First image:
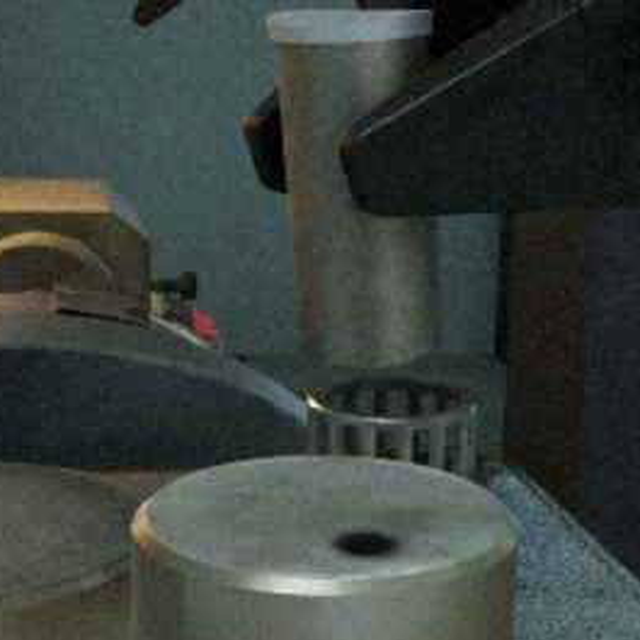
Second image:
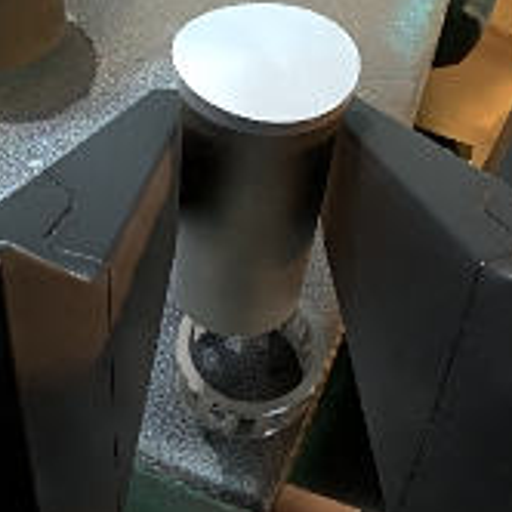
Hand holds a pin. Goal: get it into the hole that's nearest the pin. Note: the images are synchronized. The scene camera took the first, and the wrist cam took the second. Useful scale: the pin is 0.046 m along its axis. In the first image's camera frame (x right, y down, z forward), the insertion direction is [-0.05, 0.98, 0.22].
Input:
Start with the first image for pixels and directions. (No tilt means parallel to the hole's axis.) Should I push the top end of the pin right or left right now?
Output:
Right
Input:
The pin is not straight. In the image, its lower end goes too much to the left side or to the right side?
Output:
right
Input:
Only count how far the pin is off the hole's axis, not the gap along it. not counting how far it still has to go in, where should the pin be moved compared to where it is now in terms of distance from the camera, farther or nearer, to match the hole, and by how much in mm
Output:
farther, 6.3 mm
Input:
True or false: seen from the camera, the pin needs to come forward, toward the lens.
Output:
False
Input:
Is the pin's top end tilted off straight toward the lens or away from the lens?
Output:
Toward the lens, 5 degrees.
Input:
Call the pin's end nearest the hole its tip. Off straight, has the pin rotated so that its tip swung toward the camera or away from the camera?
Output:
Away from the camera
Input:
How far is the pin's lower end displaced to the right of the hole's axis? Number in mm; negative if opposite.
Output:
-3.2
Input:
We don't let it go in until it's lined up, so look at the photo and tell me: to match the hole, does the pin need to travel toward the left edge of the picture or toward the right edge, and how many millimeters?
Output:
Toward the right edge, 3.2 mm
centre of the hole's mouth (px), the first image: [392, 397]
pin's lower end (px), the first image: [372, 348]
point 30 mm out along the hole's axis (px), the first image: [400, 191]
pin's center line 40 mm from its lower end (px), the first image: [352, 57]
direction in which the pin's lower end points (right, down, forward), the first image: [0.04, 0.95, 0.30]
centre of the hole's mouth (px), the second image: [252, 343]
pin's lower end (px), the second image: [236, 284]
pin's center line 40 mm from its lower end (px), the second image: [262, 91]
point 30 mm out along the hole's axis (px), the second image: [277, 252]
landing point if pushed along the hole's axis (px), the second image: [232, 309]
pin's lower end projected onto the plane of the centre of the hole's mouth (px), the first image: [370, 407]
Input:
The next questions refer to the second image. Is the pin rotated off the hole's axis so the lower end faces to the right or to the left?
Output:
right
